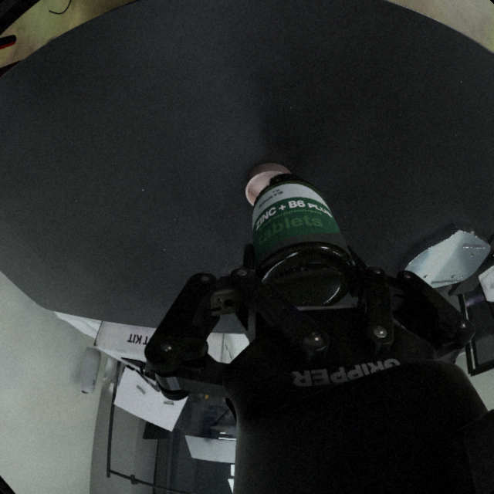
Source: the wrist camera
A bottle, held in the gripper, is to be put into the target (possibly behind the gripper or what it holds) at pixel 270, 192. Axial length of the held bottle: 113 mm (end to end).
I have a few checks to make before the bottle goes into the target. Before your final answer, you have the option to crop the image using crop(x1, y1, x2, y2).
crop(140, 100, 420, 380)
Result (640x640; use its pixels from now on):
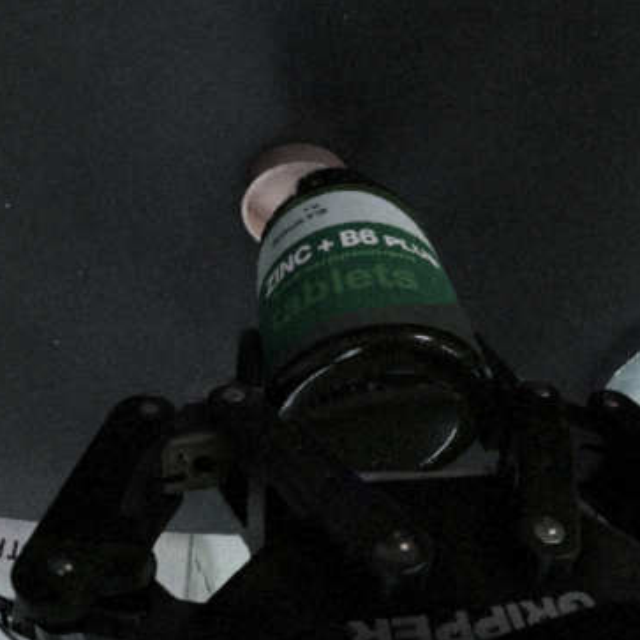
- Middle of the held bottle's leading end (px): [333, 219]
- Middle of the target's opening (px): [299, 211]
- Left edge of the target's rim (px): [246, 217]
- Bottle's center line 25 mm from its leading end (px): [341, 250]
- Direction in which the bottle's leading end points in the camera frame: [0.02, -0.65, 0.76]
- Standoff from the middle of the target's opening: 0.0214 m
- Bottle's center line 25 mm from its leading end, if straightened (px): [339, 259]
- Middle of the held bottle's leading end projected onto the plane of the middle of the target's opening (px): [329, 190]
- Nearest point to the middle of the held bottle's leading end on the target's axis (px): [301, 241]

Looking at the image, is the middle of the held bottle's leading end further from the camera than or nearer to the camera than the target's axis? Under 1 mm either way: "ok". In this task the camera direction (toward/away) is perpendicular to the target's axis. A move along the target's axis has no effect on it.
Nearer

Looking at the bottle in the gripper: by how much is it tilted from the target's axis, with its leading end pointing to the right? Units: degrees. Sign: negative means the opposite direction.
-2

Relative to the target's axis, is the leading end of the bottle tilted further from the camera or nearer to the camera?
Further

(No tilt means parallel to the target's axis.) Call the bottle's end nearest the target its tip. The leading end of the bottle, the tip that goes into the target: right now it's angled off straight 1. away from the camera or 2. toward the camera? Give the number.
1
